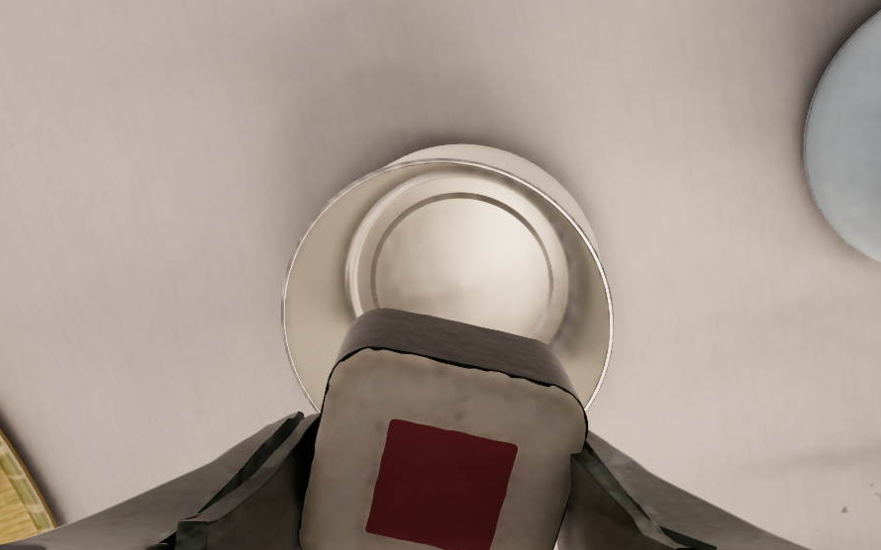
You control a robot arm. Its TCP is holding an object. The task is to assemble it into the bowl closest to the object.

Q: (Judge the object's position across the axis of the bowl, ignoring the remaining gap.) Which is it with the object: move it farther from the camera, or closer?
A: Move it farther from the camera, 20.8 mm.

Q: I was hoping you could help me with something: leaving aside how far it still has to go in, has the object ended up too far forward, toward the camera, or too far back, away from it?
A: forward

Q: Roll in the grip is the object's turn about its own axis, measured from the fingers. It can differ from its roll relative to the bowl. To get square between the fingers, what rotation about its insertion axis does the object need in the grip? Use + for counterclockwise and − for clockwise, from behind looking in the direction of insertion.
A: 13°

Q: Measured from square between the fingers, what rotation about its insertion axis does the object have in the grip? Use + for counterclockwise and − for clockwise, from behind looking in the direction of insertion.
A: -13°

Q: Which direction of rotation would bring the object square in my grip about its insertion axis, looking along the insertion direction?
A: Counterclockwise

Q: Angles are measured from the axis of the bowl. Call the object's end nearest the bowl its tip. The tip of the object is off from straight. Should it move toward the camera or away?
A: toward

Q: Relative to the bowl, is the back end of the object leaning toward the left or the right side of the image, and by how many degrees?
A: Toward the right side, 7 degrees

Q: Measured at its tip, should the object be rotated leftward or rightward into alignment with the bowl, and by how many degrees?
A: Rightward, 7°

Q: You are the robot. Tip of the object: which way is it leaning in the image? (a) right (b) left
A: b

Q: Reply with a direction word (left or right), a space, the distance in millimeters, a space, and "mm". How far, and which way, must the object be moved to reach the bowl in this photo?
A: left 8.2 mm

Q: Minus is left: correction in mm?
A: -8.2 mm
